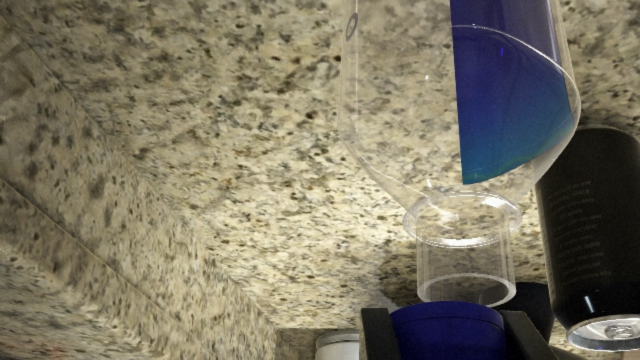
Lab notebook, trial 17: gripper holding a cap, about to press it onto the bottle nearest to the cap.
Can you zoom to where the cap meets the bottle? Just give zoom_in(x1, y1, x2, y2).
zoom_in(300, 80, 580, 360)
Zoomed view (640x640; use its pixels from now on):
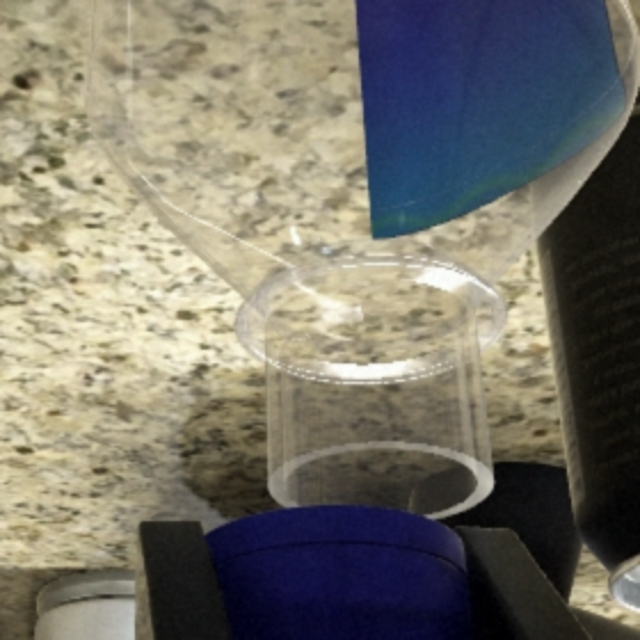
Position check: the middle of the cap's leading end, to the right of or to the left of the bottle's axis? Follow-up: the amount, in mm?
6.5 mm left
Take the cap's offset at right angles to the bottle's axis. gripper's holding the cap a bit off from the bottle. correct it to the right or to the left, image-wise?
to the right
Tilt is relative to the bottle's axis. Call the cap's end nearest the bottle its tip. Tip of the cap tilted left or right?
Left
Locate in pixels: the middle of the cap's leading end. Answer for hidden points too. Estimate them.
[324, 553]
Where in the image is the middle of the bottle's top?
[379, 486]
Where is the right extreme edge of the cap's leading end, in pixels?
[463, 547]
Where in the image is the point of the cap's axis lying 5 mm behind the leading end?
[328, 597]
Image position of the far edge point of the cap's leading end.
[329, 596]
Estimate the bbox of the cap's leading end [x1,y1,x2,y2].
[190, 503, 463, 596]
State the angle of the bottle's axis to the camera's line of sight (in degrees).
68
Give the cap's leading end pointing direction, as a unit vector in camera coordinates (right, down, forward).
[0.03, -0.85, 0.53]
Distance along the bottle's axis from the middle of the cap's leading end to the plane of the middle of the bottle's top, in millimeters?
8.5 mm
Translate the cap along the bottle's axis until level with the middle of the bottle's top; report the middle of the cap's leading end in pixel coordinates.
[321, 481]
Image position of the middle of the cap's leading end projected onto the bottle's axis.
[384, 558]
